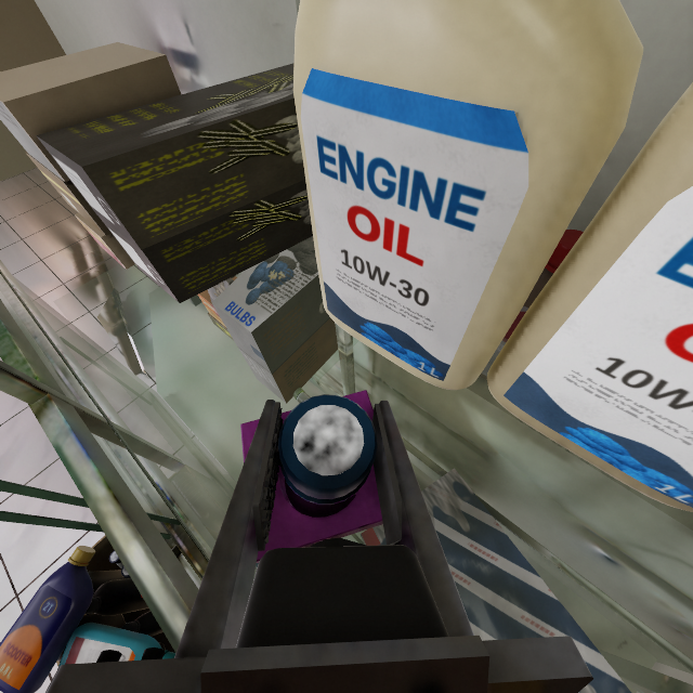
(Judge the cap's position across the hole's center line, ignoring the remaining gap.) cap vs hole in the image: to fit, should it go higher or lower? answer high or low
low
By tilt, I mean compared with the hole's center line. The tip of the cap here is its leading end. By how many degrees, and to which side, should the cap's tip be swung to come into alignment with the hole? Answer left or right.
8 degrees, right
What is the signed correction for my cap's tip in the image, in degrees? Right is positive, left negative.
8°
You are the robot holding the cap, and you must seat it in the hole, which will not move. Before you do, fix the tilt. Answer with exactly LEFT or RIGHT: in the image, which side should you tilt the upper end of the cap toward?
LEFT
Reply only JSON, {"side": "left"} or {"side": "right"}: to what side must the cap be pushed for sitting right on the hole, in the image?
{"side": "left"}
